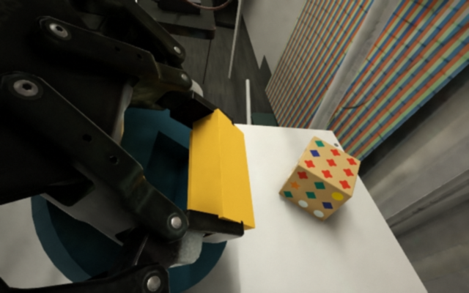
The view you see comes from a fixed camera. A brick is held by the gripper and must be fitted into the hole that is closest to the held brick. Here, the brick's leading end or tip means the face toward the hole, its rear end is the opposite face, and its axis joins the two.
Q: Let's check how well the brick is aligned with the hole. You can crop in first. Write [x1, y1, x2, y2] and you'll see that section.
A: [60, 63, 290, 293]
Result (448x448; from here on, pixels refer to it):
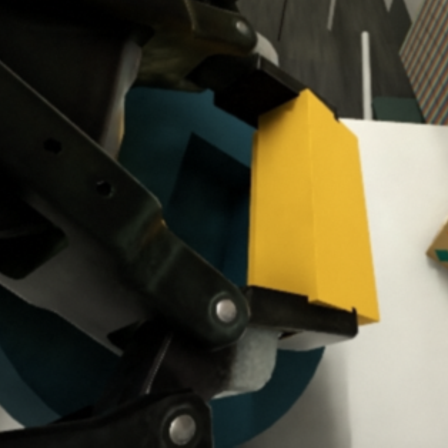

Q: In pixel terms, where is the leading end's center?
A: [277, 222]

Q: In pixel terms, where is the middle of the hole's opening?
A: [211, 230]

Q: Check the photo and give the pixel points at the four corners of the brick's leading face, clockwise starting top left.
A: [252, 127], [299, 162], [304, 325], [245, 310]

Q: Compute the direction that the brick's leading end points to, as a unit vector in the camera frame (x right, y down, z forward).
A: [-0.86, 0.33, 0.40]

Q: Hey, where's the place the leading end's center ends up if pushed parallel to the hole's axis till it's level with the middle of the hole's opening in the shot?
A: [236, 243]

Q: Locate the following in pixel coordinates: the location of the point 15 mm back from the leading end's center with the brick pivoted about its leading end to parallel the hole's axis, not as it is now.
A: [311, 205]

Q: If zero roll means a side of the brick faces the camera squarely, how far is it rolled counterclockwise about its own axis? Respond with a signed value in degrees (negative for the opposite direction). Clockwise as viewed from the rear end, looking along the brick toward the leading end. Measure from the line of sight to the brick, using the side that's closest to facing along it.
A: -30

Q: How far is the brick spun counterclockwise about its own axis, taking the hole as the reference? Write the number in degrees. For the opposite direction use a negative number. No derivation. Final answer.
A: 9

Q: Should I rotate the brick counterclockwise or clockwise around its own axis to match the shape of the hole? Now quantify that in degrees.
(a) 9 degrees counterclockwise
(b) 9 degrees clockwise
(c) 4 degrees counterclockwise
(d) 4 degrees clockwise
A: b

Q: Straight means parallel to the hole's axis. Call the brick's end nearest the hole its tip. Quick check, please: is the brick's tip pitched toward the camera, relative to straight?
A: Yes

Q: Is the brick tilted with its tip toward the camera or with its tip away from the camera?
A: It's tilted 7° with its tip toward the camera.

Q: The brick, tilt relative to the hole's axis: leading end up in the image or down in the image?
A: up

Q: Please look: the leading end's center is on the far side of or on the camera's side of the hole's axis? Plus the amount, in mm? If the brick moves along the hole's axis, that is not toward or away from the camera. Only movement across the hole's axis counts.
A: 7 mm to the far side

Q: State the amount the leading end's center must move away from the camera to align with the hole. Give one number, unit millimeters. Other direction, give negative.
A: -7
